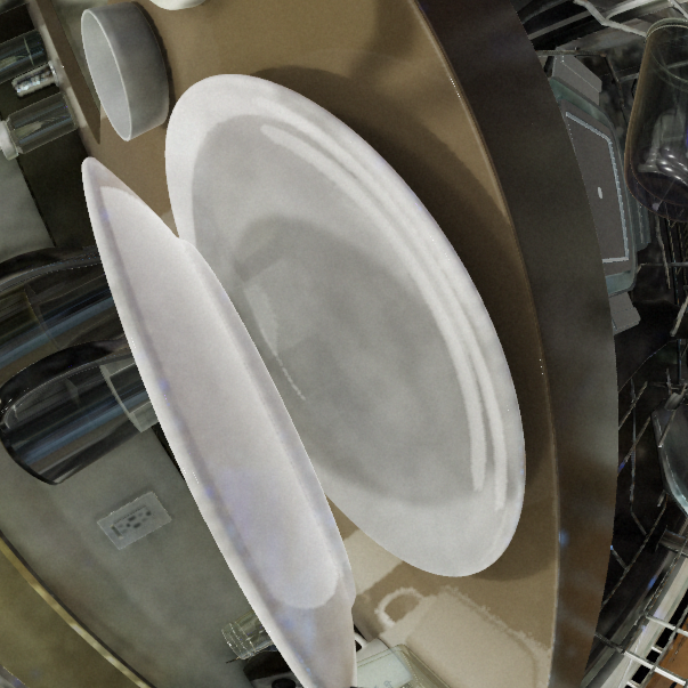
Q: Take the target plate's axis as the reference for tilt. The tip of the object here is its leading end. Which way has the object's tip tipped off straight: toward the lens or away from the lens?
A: Toward the lens, by 5°.
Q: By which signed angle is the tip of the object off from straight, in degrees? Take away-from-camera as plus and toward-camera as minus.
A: -5°
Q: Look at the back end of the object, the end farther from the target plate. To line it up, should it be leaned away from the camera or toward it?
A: Toward it
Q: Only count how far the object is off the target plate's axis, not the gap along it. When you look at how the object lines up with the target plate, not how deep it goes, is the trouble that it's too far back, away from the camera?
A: No
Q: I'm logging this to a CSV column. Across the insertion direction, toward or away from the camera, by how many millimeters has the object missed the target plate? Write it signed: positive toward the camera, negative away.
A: 3.5
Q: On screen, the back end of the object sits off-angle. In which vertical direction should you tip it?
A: Down
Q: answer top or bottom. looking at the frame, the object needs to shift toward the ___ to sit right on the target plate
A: top
